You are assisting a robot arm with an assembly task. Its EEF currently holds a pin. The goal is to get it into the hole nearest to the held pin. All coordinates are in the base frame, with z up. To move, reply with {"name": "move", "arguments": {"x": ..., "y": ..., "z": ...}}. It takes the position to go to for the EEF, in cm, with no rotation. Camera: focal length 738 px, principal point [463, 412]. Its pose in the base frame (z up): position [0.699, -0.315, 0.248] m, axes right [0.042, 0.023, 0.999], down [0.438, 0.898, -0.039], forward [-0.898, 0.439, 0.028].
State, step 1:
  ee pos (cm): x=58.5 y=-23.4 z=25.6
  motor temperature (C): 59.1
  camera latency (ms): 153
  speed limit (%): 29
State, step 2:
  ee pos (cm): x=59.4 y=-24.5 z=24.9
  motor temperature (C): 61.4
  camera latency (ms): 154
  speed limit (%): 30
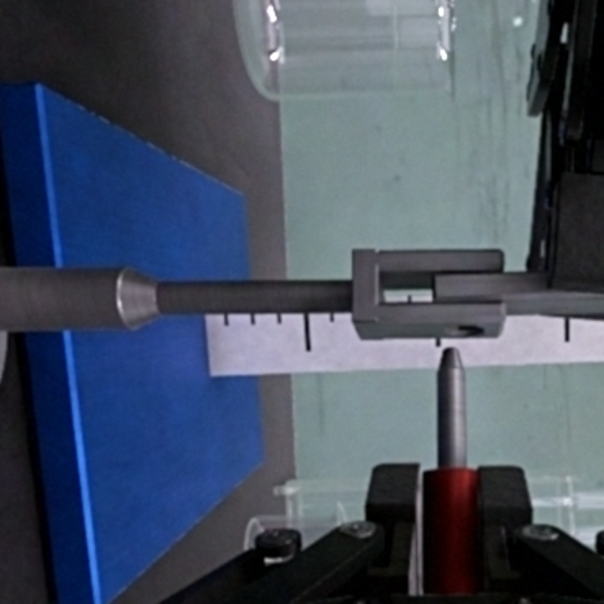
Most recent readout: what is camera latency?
154 ms
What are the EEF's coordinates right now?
x=59.4 y=-24.5 z=24.9
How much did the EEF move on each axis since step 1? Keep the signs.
x=0.9 y=-1.1 z=-0.7
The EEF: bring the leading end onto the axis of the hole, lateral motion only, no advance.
{"name": "move", "arguments": {"x": 59.4, "y": -24.5, "z": 25.2}}
